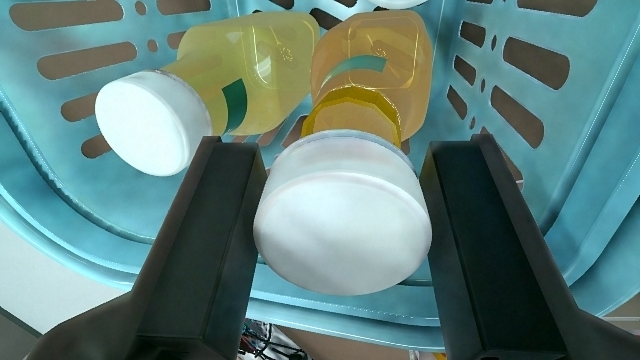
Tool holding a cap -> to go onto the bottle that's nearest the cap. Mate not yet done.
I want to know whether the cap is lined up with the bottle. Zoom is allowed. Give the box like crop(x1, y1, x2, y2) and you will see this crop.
crop(200, 10, 490, 300)
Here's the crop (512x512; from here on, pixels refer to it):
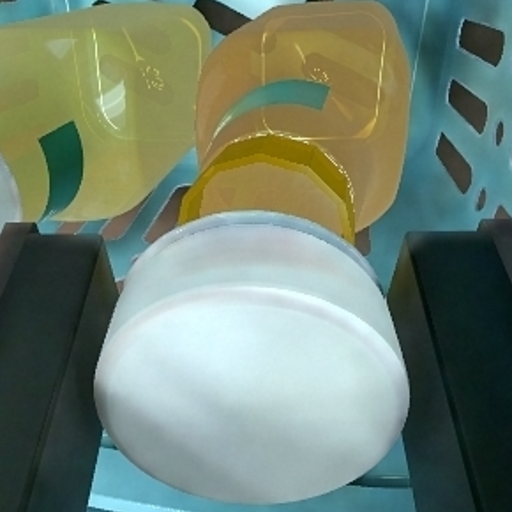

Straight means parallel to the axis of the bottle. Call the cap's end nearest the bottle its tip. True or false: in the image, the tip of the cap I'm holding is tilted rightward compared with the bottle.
False

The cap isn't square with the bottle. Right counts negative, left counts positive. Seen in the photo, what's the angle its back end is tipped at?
-10°

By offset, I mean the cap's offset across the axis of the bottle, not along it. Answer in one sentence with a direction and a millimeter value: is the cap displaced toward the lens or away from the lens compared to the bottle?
It is displaced 0.9 mm away from the lens.

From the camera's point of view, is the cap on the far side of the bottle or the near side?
The far side

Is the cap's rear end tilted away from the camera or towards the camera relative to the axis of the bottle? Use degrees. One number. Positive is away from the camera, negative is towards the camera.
+1

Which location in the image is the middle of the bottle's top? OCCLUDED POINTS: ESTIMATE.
[261, 242]

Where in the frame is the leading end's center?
[249, 329]

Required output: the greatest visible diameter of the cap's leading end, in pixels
269 px

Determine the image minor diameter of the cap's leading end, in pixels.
209 px

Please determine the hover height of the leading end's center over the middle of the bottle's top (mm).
25.1 mm

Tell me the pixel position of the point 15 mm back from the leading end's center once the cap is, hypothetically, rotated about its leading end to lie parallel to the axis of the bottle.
[227, 398]

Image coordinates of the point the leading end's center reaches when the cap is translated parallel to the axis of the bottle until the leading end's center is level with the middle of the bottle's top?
[273, 251]
